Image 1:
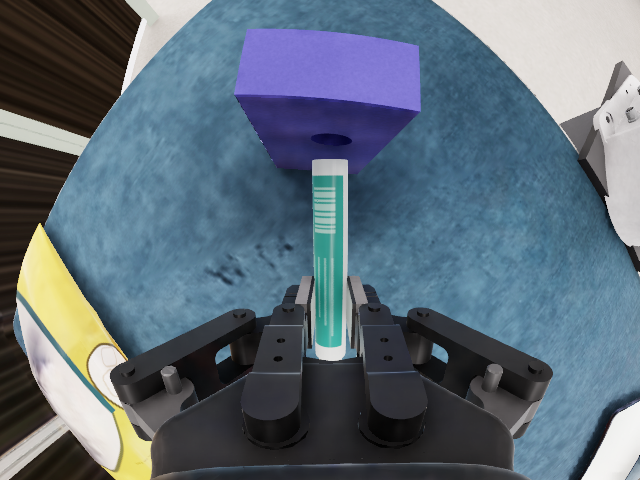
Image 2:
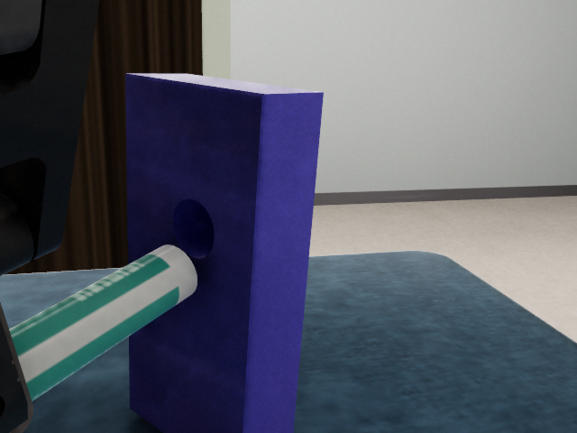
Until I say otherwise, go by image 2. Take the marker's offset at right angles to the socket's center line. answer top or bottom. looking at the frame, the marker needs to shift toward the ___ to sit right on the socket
top

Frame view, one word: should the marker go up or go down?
up

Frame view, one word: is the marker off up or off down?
down

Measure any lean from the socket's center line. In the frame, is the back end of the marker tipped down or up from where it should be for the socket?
down

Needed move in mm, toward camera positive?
4.6 mm

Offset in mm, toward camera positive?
-4.6 mm

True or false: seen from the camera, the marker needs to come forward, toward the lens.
True
